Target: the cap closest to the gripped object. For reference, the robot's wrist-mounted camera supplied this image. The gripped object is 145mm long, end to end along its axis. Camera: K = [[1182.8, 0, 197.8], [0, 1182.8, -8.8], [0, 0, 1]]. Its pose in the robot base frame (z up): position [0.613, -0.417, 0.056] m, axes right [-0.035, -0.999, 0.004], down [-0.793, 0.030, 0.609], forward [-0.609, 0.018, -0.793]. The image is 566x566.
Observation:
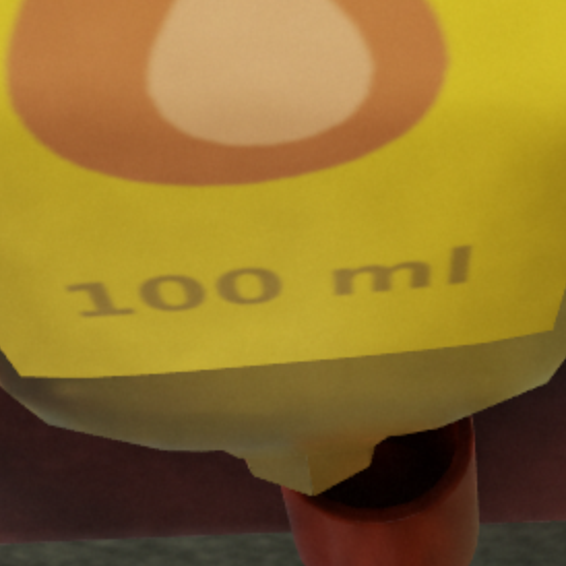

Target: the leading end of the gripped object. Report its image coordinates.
[305, 411]
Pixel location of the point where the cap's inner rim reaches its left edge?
[284, 439]
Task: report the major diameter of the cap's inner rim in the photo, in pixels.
173 px
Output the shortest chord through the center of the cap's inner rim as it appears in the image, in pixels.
154 px
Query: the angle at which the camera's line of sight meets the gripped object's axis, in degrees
17°
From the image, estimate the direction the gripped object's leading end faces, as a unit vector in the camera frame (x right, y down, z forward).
[0.13, 0.59, 0.80]
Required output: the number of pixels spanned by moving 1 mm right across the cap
10.0
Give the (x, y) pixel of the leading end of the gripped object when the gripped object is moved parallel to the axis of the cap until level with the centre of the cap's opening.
[309, 434]
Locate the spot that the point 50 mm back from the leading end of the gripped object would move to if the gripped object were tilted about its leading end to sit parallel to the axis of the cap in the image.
[226, 26]
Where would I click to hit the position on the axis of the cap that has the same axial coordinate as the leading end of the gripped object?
[366, 403]
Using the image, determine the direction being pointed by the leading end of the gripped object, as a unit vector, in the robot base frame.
[-0.96, -0.09, -0.27]
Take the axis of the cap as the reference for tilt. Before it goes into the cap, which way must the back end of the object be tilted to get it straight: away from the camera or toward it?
The back end must be tilted 16° away from the camera.
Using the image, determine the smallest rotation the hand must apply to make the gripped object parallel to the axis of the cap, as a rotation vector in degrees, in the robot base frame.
[-2, 16, 2]
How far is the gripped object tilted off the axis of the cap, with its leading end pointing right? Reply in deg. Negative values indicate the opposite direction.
-1
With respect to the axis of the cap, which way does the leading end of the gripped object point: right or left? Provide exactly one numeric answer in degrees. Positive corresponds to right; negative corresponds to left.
-1
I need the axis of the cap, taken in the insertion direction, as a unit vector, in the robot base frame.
[-0.99, -0.14, 0.00]
